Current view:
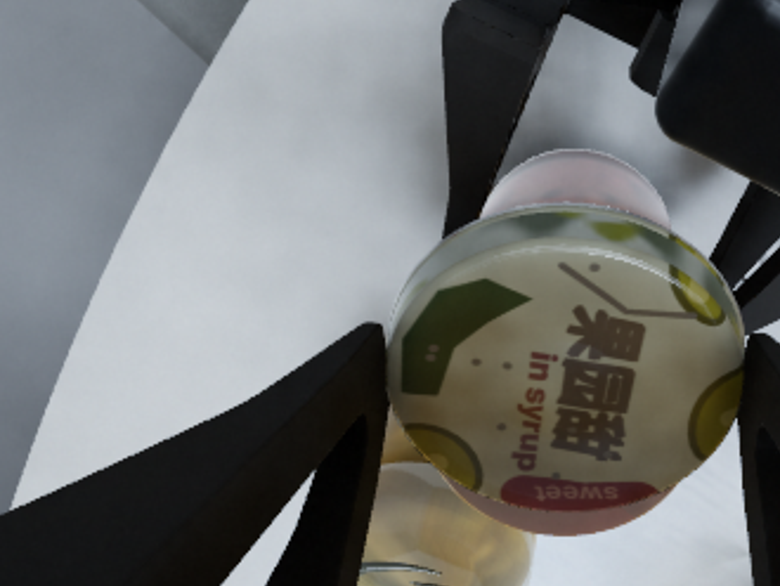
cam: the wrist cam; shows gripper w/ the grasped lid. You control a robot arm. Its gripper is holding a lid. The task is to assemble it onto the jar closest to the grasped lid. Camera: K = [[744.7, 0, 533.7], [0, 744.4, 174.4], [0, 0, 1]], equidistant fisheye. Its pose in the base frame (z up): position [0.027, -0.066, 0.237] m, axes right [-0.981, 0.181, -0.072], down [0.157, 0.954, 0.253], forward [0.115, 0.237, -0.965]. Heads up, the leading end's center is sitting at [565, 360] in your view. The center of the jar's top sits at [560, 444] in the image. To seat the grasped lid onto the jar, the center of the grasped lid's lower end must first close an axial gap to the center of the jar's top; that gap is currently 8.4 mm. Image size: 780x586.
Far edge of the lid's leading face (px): [556, 481]
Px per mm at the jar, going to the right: 5.3
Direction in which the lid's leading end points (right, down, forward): [0.06, -0.40, 0.91]
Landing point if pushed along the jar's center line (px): [567, 337]
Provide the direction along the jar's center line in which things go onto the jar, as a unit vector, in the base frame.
[0.00, 0.00, -1.00]
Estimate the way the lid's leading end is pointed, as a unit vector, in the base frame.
[-0.02, -0.15, -0.99]
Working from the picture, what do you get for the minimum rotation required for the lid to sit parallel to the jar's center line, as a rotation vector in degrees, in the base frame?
[9, -1, 0]
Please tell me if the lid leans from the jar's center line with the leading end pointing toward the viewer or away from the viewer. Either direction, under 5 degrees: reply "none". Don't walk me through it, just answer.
Toward
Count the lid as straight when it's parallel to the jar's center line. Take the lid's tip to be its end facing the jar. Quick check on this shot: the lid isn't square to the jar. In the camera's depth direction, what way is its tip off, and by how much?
Toward the camera, 9°
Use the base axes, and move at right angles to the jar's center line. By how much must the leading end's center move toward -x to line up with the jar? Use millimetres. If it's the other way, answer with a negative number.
-5.1
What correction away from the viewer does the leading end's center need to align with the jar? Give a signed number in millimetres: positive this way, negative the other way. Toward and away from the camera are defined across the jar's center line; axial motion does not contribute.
23.2
